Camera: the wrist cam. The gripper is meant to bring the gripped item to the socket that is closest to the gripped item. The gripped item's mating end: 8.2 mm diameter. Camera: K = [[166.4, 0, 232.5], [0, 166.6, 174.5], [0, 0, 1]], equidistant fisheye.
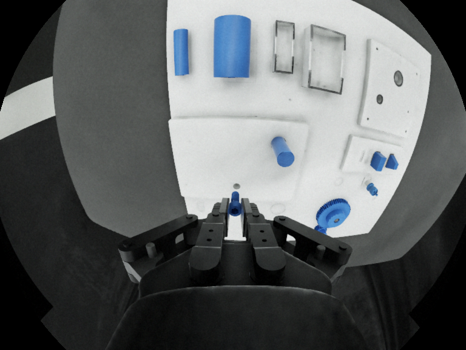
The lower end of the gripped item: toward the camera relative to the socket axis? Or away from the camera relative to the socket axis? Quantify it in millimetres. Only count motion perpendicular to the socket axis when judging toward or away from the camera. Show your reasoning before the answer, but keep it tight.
Leading end at [235, 194], socket at [236, 186]
Gap along the axis ≈ 26.4 mm
Pushed straight in, it lands at [236, 180]
Its miss has a component of 6.1 px toward the camera
Scale that way ≈ 0.67 px/mm
Offset = 6.1 / 0.67 = 9.1 mm
Answer: toward, 9.1 mm
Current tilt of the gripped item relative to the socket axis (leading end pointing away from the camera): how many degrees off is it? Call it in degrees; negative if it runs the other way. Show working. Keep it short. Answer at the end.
If it were straight, the gripped item would be seen about 40° from end-on
It's seen about 34° from end-on
Its back end leans 40 - 34 = 6° toward the camera, so its leading end points away from the camera
Answer: 6
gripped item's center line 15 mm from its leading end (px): [235, 202]
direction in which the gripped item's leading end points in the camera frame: [0.03, -0.45, 0.89]
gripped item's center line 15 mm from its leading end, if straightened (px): [234, 203]
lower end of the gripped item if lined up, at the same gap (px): [235, 200]
